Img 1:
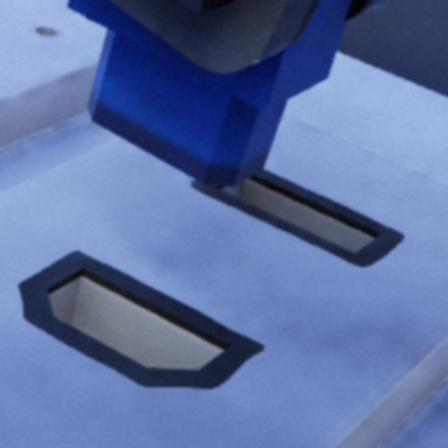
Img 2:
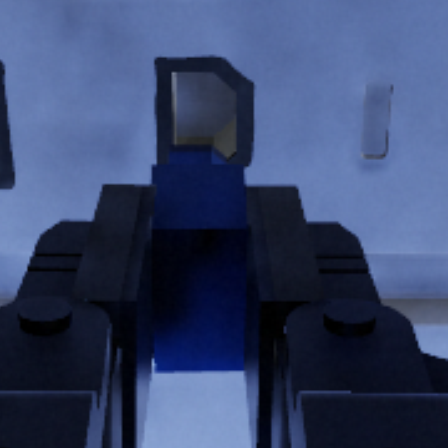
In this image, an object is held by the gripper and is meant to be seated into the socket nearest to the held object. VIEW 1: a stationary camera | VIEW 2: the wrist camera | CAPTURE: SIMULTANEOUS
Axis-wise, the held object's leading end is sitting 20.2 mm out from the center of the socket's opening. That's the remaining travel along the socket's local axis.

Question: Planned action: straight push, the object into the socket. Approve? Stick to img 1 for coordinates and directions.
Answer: No. Tilt the object's tail end 3.6 deg to the left and 3.2 deg away from the viewer, pivoting on its leading end. Then guide it straight in.
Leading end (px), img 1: (169, 140)
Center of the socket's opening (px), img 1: (128, 322)
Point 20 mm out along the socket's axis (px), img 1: (168, 143)
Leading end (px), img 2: (198, 196)
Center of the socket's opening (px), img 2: (203, 124)
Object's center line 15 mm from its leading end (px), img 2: (198, 251)
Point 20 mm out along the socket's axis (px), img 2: (201, 194)
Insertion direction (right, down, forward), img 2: [0.00, -0.47, 0.88]
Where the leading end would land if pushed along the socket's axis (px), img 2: (201, 125)
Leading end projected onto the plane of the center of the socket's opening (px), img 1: (129, 320)
